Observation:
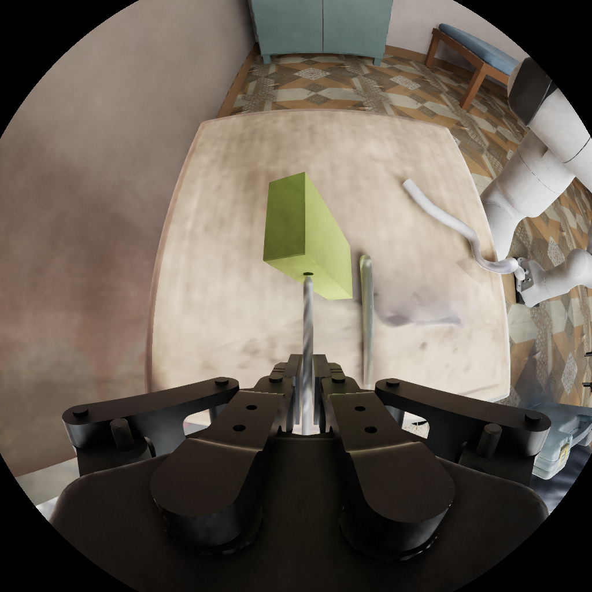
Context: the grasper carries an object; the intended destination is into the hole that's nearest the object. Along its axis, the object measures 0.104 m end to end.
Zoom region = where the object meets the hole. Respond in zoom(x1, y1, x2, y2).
zoom(270, 230, 370, 330)
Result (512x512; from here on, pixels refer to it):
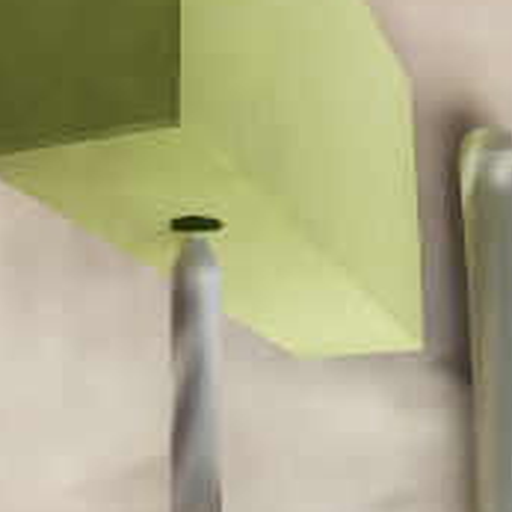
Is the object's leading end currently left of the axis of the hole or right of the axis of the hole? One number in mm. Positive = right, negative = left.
0.1
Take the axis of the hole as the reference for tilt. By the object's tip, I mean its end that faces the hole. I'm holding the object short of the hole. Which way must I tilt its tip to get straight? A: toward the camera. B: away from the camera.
B
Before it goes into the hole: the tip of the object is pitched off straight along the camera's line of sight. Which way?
Toward the lens
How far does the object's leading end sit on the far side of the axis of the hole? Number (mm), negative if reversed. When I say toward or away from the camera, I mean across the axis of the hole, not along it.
0.2
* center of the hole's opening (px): (194,224)
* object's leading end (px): (195,238)
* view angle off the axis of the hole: 73°
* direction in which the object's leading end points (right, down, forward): [0.00, -1.00, -0.02]
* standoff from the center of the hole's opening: 1.3 mm
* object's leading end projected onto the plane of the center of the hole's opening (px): (195,225)
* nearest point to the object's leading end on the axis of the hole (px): (194,237)
